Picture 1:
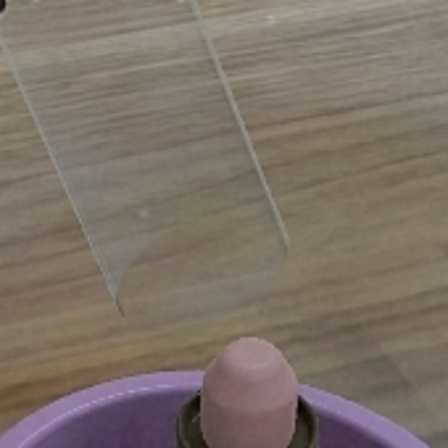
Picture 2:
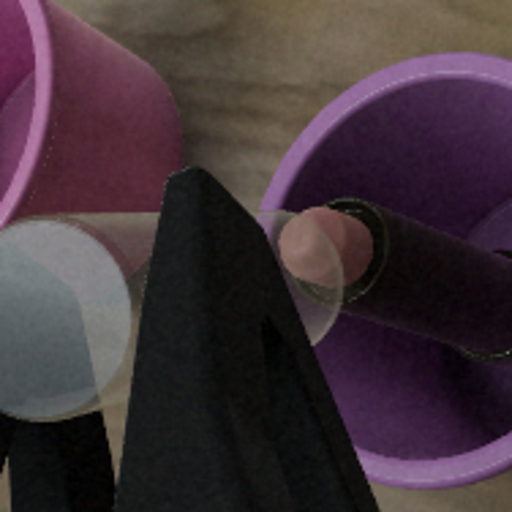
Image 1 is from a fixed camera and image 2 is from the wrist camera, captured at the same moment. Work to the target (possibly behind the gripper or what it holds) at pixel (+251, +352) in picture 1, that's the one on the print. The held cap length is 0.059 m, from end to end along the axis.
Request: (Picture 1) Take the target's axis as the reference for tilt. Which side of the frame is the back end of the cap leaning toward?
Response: Left
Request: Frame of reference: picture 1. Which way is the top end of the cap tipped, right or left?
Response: It's tipped left.
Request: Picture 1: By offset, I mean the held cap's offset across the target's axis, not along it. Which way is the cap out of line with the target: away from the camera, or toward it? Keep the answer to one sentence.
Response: It is out of line away from the camera.
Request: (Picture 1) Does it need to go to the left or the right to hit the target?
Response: right
